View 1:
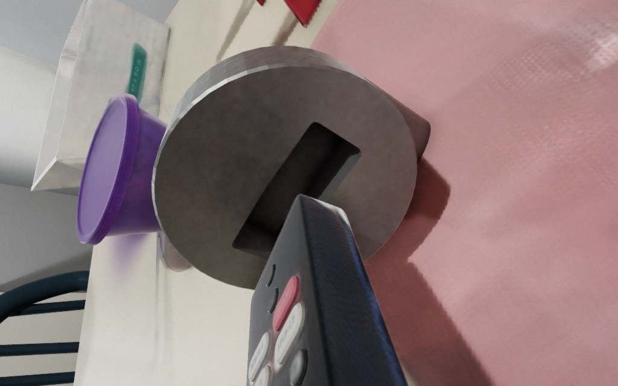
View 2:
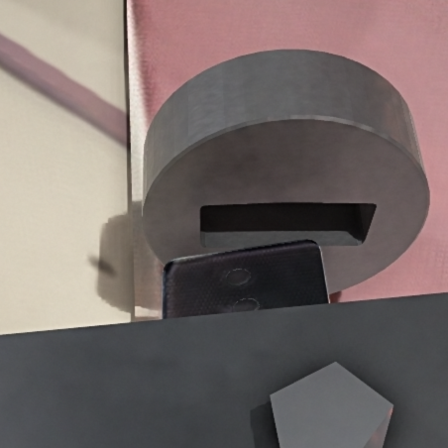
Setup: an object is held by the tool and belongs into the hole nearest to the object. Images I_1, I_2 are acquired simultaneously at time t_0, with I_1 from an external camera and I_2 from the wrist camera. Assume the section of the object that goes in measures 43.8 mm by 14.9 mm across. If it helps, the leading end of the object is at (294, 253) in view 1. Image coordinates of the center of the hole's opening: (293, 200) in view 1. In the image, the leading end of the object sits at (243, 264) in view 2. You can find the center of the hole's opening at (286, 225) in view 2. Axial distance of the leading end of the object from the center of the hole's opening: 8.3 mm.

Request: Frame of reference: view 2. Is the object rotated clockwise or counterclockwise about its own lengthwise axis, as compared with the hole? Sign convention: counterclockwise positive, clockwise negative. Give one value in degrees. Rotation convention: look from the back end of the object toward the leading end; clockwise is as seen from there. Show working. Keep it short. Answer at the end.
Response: Across its leading end, its midline runs from (171, 274) to (315, 253)
Matched to the hole, that would run from (169, 265) to (315, 262)
So it's rolled about 11° counterclockwise
=> 11
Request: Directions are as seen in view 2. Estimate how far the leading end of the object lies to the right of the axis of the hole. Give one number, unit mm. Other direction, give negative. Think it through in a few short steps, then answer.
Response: Leading end at (243, 264), hole at (286, 225)
Gap along the axis ≈ 8.3 mm
Pushed straight in, it lands at (241, 240)
Its miss has a component of 45.8 px left
Scale that way ≈ 3.54 px/mm
Offset = 45.8 / 3.54 = 12.9 mm
=> -12.9
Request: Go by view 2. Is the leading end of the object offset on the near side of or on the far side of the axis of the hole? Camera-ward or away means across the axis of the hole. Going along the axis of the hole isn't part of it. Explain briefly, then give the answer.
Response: View 2: leading end at (243, 264), hole at (286, 225)
View 1: leading end at (294, 253), hole at (293, 200)
Let g be the gap along the axis, d the offset away from view 2's camera, and s the offset to the right in view 2
s ≈ -12.9 mm
In view 2 it looks 9.2 mm out along the axis: 0.78 g + 0.62 d + 0.02 s = 9.2
In view 1 it looks -4.3 mm across the axis (right is positive): 0.78 d + 0.63 s = -4.3
Solving: g = 8.2 mm, d = 4.9 mm
=> Far side
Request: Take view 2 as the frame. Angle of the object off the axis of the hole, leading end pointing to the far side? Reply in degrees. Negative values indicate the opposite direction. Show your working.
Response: If it were straight, the object would be seen about 54° from end-on
It's seen about 48° from end-on
Its back end leans 54 - 48 = 6° to the near side, so its leading end points to the far side
=> 6
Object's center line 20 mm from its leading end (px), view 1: (299, 303)
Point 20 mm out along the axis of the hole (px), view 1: (306, 243)
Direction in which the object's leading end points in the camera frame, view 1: [-0.10, -0.49, 0.87]
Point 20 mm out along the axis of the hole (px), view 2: (292, 284)
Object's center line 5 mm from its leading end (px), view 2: (244, 277)
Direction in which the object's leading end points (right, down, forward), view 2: [-0.07, -0.81, 0.58]
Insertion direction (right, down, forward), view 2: [-0.06, -0.87, 0.49]
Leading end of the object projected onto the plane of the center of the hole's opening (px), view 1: (290, 236)
